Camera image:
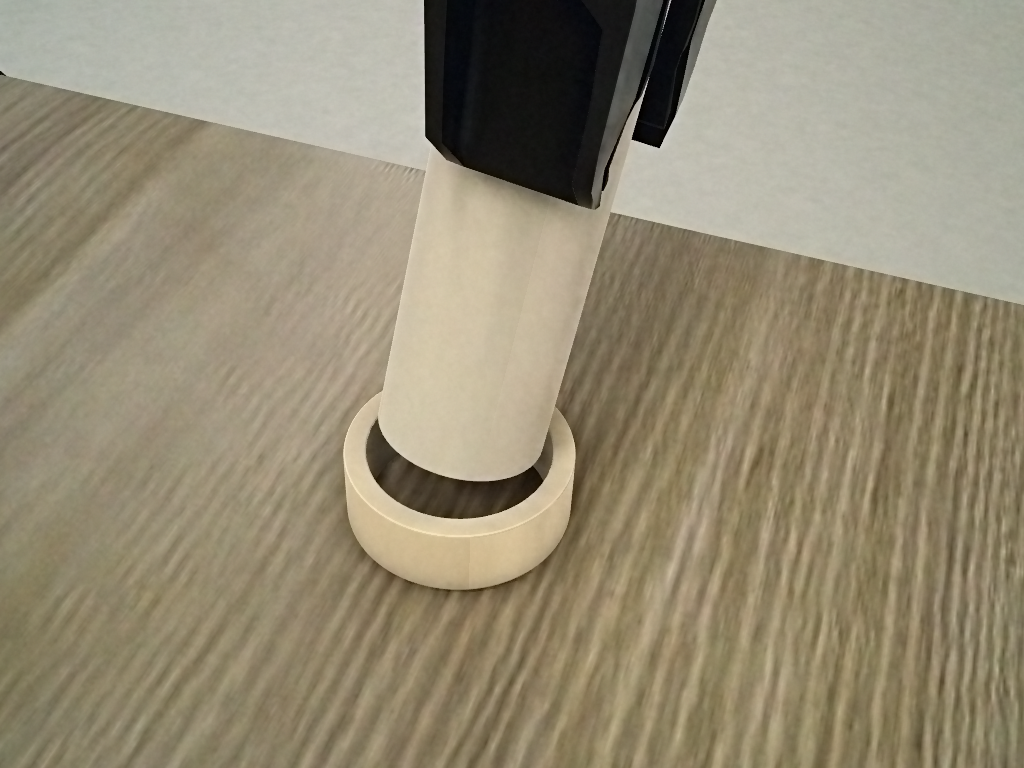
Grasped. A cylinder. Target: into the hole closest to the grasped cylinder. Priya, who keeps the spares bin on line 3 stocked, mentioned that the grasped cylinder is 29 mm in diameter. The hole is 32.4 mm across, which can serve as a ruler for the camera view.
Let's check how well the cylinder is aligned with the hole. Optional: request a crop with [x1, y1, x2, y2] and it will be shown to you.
[220, 130, 750, 660]
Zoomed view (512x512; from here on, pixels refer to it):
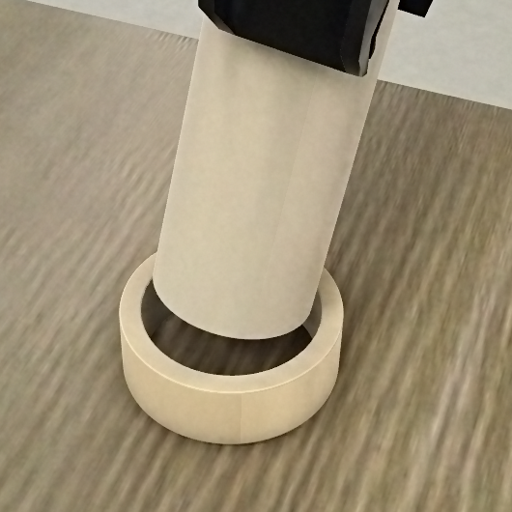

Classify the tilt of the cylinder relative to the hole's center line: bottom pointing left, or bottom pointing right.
Left

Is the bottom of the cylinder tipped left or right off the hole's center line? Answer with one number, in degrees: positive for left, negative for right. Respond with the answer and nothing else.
+10.6

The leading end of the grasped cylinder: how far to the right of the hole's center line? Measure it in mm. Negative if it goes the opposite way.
+0.2

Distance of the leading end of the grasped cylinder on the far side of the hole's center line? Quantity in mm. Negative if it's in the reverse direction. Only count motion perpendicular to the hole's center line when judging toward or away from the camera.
+0.1

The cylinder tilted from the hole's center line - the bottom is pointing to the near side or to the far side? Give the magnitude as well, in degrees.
Near side, 9.7°

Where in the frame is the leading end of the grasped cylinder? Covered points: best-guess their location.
(232, 288)

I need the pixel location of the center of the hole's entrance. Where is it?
(231, 305)

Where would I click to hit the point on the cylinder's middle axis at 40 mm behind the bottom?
(280, 91)

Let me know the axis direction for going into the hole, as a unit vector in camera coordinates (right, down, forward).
[-0.04, 0.73, 0.68]

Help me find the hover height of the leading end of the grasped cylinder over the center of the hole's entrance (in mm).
4.3 mm

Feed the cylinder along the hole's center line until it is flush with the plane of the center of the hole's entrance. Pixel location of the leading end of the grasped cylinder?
(232, 305)
